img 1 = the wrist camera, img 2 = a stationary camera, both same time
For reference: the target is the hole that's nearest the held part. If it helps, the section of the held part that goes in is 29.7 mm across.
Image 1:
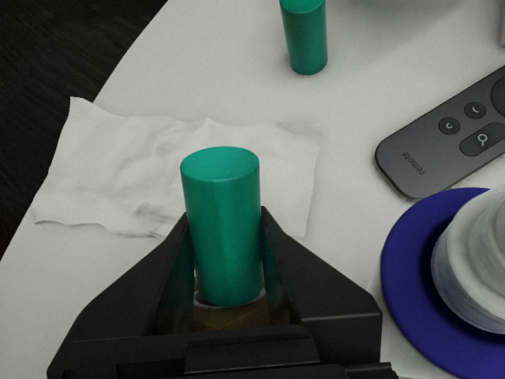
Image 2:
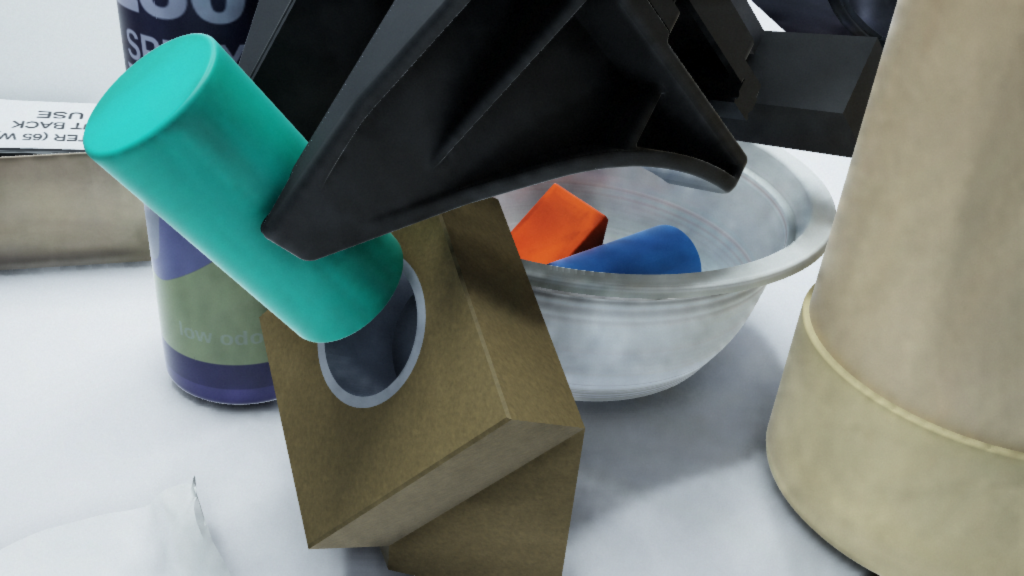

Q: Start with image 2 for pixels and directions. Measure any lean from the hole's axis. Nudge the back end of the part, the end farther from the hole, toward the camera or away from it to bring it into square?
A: Away from it

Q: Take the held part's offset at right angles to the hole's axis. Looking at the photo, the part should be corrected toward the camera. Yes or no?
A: Yes

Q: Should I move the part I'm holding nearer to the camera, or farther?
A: I should move it nearer.

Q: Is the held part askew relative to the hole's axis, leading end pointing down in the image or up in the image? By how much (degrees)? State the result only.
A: 24° down

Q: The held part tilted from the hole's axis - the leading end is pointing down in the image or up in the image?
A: Down

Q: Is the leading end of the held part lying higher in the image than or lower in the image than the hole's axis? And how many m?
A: 0.0080 m higher

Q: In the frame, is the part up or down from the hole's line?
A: It's up from the line in the frame.
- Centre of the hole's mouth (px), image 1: (227, 293)
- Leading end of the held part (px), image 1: (230, 283)
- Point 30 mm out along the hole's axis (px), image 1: (222, 230)
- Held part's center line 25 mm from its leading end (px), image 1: (226, 237)
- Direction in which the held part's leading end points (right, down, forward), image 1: [0.05, 0.87, 0.49]
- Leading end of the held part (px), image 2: (347, 286)
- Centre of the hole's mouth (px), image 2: (368, 328)
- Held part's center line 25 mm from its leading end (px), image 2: (275, 215)
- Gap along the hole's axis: 0.0075 m
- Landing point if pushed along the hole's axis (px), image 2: (373, 292)
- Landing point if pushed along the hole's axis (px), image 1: (231, 299)

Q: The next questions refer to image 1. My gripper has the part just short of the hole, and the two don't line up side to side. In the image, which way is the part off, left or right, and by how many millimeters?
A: Right, 1.8 mm

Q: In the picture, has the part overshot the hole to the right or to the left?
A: It has overshot to the right.

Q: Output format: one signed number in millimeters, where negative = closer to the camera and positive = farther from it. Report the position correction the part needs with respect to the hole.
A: 7.9

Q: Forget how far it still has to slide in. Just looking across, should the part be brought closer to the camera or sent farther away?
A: farther away
